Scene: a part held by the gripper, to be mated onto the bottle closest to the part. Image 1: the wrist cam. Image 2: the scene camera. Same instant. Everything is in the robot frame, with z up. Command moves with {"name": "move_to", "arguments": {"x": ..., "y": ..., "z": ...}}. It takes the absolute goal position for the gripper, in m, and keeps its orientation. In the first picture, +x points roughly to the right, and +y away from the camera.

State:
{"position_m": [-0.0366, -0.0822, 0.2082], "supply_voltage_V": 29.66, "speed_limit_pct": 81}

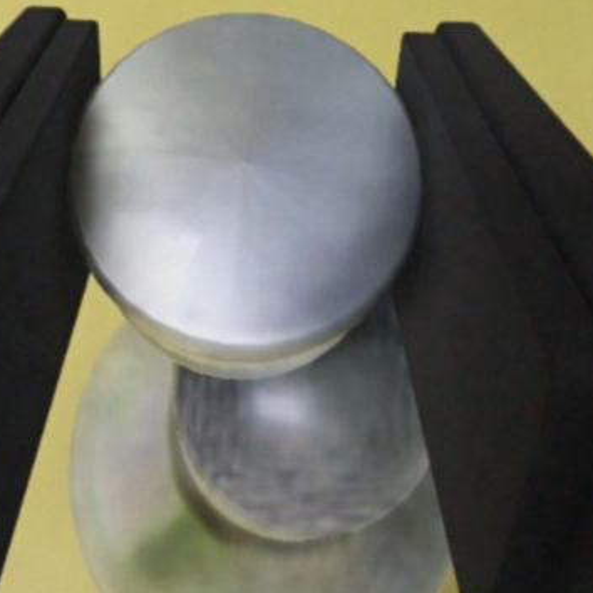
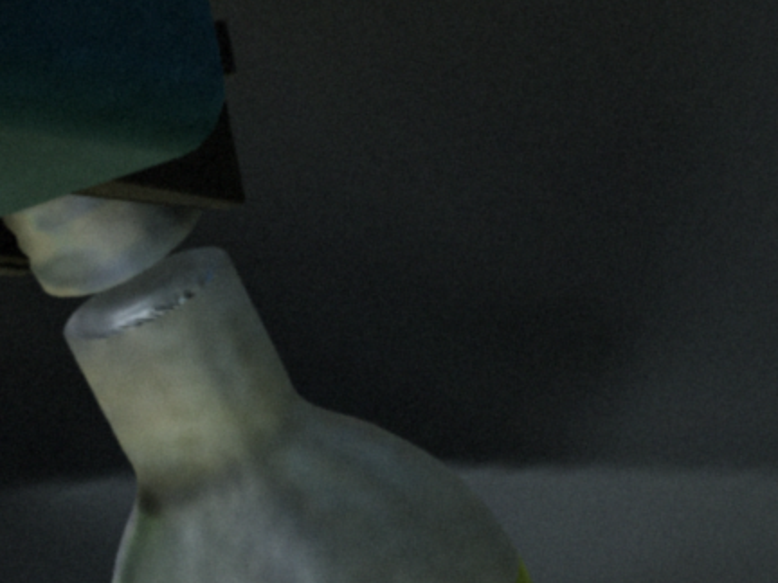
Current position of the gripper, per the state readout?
[-0.0366, -0.0822, 0.2082]
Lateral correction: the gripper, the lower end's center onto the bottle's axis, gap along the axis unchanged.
{"name": "move_to", "arguments": {"x": -0.0283, "y": -0.0950, "z": 0.2082}}
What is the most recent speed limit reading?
81%
